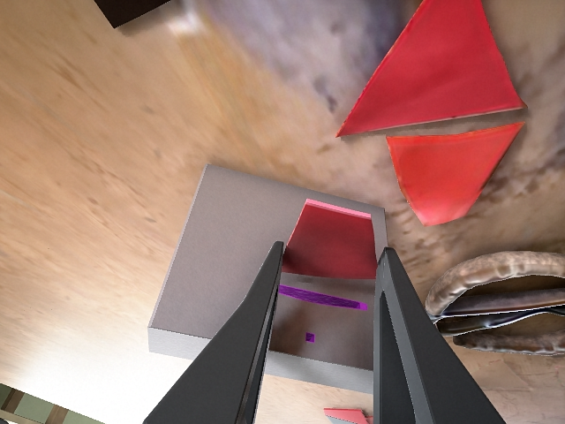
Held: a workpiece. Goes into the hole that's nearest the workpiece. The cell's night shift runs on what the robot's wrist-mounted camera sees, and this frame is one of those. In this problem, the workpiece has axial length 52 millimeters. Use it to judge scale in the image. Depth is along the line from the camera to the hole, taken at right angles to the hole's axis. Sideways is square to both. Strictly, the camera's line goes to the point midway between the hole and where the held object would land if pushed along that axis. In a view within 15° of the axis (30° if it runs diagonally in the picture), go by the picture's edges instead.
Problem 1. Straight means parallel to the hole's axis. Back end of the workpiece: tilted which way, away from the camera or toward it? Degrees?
Toward the camera, 15°

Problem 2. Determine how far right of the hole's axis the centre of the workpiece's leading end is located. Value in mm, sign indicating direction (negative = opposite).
0.2

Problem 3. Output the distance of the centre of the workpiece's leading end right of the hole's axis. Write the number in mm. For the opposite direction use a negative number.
0.2

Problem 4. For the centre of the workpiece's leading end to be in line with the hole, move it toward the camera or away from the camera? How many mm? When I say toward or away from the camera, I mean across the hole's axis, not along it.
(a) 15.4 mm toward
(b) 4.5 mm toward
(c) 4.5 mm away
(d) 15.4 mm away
b

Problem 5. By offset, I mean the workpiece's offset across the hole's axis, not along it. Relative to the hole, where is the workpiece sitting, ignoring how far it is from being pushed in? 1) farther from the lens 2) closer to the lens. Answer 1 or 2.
1

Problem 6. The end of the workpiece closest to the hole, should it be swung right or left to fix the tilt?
It should be swung left.

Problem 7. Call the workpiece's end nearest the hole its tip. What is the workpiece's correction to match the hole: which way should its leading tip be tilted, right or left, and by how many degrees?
Left, 10 degrees

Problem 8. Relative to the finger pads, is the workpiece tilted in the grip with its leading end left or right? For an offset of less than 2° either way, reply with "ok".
Right

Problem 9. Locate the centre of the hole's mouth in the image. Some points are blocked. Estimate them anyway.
(312, 297)

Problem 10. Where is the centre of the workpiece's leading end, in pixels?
(327, 275)

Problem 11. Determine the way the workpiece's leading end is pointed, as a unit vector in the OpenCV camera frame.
[0.05, 0.55, 0.84]

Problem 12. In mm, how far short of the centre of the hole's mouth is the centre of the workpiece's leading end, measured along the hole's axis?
12.4 mm

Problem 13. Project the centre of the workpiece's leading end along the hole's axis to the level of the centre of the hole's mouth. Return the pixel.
(317, 289)
